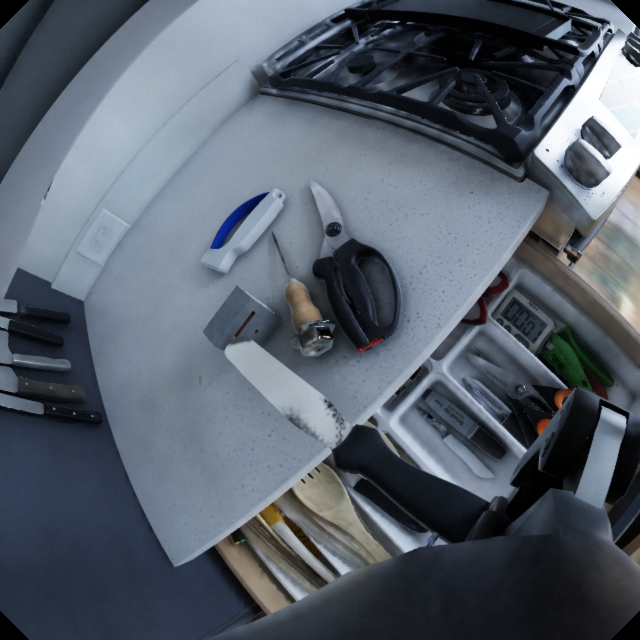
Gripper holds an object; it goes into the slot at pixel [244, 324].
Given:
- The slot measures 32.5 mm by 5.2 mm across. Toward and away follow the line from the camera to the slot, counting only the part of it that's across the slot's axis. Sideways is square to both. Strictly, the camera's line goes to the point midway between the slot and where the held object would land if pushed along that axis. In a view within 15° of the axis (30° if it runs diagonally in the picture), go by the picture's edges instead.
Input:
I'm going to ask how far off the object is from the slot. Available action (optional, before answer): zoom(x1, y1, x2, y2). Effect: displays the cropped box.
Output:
zoom(140, 280, 300, 440)
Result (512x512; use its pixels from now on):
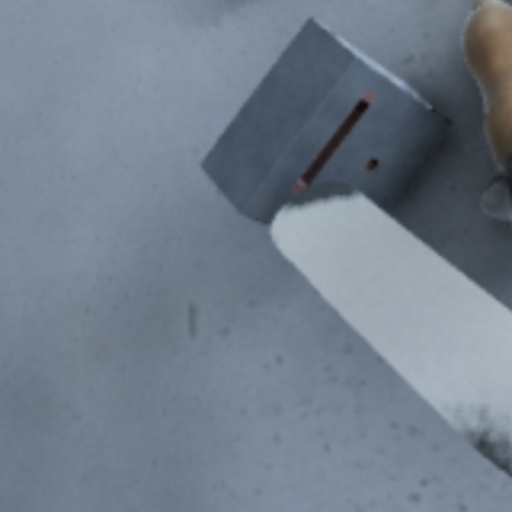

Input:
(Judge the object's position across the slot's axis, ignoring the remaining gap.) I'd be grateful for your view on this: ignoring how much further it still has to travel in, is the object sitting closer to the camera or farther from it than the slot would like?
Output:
closer

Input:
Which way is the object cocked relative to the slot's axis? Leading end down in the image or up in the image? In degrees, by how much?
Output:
3.5 degrees down

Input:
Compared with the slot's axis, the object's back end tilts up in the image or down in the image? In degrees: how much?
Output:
3.5 degrees up

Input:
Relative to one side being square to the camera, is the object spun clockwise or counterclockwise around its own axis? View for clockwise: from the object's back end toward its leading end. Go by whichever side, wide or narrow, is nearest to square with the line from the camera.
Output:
Clockwise

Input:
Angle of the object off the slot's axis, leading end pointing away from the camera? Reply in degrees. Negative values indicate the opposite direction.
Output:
13.2

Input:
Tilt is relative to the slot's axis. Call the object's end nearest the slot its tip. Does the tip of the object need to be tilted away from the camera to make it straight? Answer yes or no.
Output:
no

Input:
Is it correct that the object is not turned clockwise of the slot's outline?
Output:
No
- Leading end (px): [294, 198]
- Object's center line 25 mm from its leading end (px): [336, 236]
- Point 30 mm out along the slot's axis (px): [391, 200]
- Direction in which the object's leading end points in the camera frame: [-0.67, -0.36, 0.65]
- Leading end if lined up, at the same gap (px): [347, 157]
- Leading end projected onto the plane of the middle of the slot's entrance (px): [281, 183]
